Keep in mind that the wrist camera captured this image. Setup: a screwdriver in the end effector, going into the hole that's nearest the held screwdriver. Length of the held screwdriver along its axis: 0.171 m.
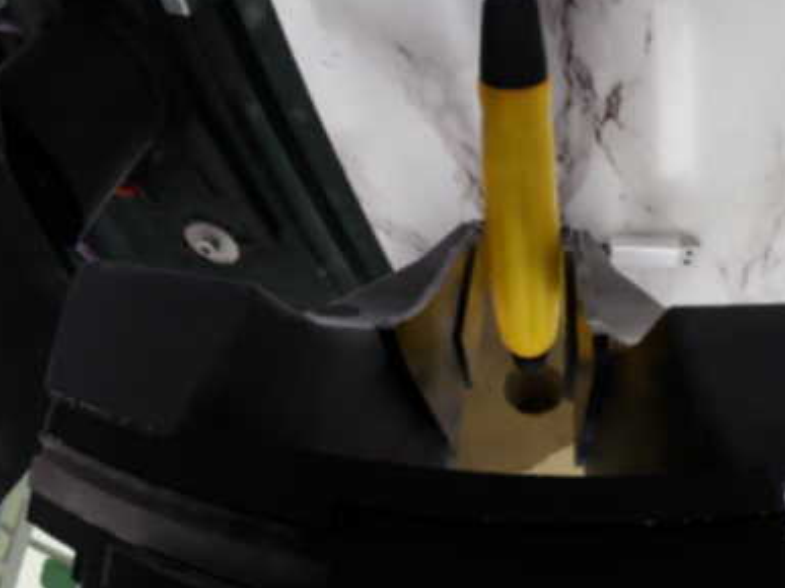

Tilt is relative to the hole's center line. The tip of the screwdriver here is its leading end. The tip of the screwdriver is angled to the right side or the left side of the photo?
It is angled to the left side.
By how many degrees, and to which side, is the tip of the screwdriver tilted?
2° to the left
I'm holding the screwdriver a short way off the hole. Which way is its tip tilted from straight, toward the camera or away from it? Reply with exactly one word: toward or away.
toward
